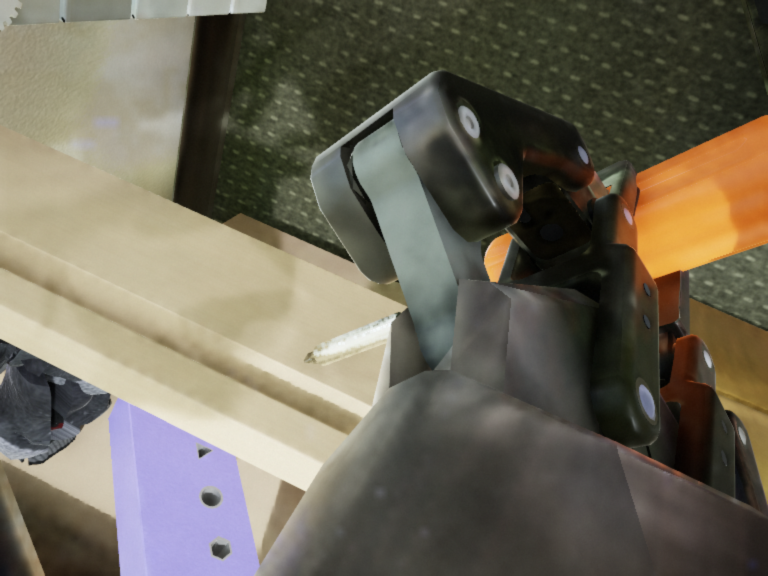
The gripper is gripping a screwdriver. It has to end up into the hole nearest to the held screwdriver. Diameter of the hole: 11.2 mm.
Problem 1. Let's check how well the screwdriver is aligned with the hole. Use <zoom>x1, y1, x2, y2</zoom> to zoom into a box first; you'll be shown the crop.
<zoom>90, 266, 400, 576</zoom>
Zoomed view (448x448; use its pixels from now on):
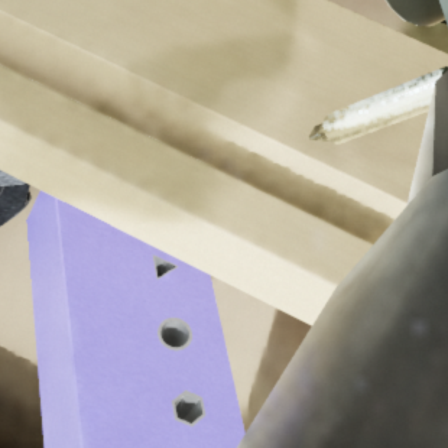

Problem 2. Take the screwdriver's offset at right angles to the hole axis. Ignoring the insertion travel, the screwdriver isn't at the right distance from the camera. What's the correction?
Move it farther from the camera.

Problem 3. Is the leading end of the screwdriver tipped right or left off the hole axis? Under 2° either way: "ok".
left

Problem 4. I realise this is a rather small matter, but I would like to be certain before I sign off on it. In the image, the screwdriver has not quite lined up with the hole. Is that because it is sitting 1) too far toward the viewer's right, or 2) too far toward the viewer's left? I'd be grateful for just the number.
2

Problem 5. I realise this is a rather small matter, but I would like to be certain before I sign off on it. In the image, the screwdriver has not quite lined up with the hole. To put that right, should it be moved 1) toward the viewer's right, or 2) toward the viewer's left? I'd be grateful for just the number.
1

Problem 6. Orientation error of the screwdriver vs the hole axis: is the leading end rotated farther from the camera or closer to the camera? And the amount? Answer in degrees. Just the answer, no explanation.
11.0° farther

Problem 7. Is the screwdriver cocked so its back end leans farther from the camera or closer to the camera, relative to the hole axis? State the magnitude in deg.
11.0° closer

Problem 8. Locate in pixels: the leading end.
(309, 138)

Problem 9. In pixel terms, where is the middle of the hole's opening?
(175, 333)

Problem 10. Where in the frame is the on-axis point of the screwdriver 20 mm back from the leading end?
(354, 120)

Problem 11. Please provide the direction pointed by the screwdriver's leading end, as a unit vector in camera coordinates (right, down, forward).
[-0.72, 0.33, 0.61]

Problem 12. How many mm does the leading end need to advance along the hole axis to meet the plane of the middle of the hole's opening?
126.7 mm

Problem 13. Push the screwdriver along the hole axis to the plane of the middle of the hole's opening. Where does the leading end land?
(161, 347)

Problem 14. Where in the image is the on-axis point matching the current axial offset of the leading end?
(323, 126)
